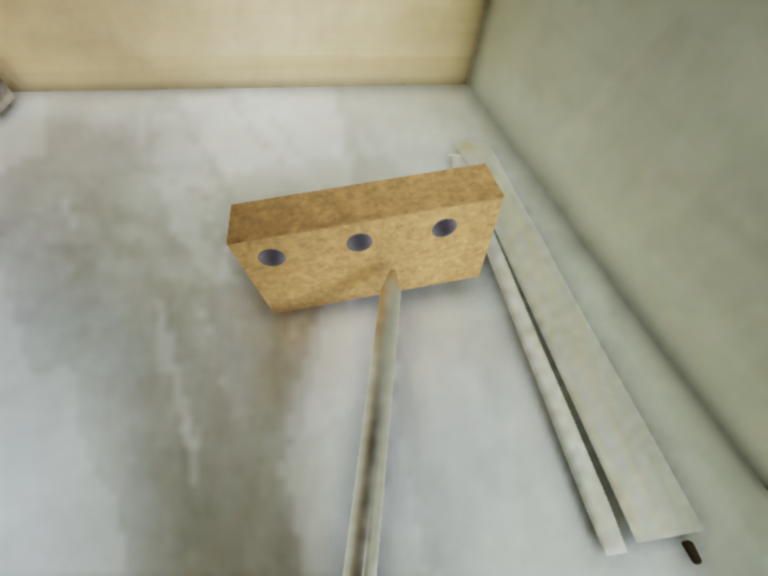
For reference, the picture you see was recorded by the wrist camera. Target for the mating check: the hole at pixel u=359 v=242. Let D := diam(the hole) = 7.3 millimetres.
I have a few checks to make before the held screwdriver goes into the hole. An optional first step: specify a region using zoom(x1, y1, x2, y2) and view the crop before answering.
zoom(320, 190, 470, 340)
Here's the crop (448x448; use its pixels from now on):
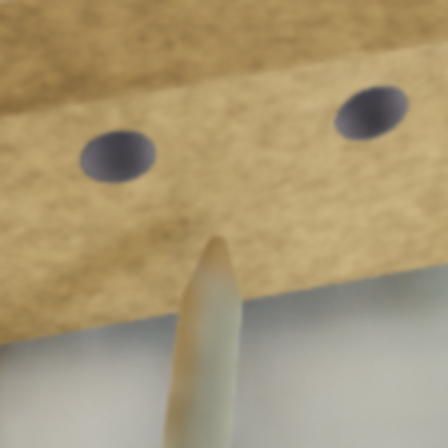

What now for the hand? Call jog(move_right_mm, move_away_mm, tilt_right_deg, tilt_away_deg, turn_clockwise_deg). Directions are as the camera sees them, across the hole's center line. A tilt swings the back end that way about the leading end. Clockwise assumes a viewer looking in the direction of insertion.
jog(-8.4, -9.0, 16, 3, 0)

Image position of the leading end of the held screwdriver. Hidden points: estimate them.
(217, 241)

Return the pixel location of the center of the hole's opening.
(118, 157)

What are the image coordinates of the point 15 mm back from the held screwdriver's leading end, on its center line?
(205, 359)

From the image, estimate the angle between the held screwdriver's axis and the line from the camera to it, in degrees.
52

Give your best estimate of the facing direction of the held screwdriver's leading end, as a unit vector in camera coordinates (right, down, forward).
[0.10, -0.81, 0.58]

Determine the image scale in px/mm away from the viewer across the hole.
6.6

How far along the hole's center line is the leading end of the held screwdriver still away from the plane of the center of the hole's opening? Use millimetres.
6.8 mm

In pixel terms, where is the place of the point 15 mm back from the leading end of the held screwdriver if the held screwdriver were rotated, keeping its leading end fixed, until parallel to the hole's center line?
(247, 359)

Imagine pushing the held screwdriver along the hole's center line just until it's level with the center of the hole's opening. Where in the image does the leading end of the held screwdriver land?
(206, 194)

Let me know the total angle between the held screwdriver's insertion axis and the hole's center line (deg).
16
